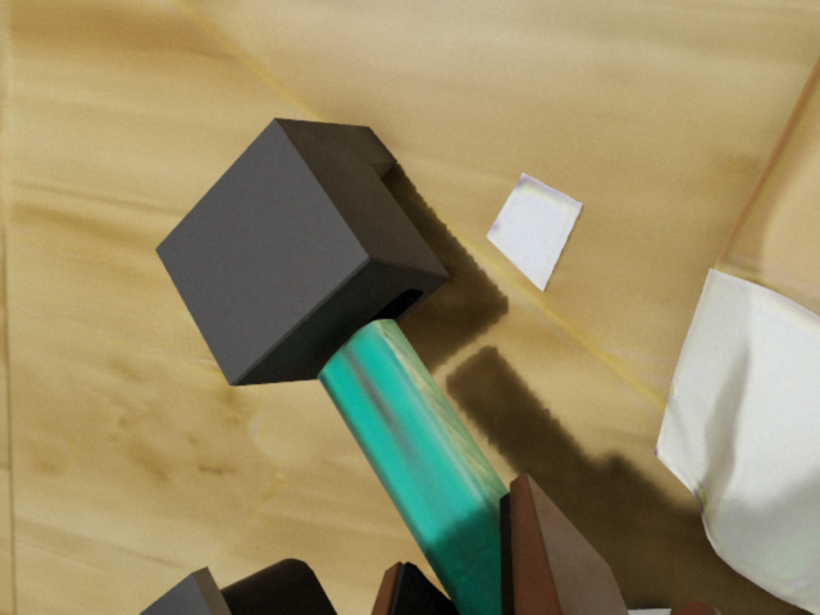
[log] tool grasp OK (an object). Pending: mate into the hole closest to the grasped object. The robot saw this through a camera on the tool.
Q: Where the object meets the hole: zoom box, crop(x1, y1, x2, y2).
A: crop(100, 135, 580, 615)
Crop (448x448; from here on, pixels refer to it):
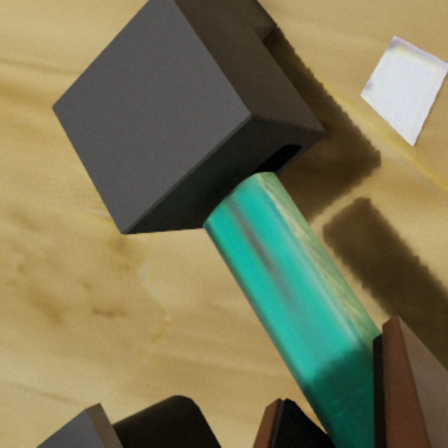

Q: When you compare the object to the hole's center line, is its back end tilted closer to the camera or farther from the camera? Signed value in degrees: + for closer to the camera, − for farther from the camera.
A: 1

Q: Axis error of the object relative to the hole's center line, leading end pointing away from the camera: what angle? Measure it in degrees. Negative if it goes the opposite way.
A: 1

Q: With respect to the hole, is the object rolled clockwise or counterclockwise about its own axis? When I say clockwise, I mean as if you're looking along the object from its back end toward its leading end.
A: counterclockwise

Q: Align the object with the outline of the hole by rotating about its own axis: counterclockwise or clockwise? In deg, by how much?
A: clockwise, 7°

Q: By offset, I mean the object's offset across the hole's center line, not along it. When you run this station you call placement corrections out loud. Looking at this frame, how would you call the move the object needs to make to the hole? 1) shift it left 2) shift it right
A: 2

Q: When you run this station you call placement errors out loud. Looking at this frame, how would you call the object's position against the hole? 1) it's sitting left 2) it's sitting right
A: 1

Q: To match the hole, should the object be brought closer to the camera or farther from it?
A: Farther

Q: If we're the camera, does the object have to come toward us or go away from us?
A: away from us

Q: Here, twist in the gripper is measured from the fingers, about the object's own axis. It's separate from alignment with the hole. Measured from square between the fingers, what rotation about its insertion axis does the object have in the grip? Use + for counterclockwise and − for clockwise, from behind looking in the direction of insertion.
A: 11°

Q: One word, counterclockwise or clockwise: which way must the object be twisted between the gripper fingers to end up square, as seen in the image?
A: clockwise
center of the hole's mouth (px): (265, 171)
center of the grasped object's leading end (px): (234, 194)
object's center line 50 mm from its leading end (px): (345, 369)
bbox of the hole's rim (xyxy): [229, 144, 301, 197]
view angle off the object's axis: 70°
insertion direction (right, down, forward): [-0.54, -0.78, 0.32]

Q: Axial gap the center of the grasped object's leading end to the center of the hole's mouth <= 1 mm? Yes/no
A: no
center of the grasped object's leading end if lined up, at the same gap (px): (271, 181)
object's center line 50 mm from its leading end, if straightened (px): (345, 369)
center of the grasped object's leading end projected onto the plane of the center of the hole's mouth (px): (228, 184)
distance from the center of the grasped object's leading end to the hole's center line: 12 mm
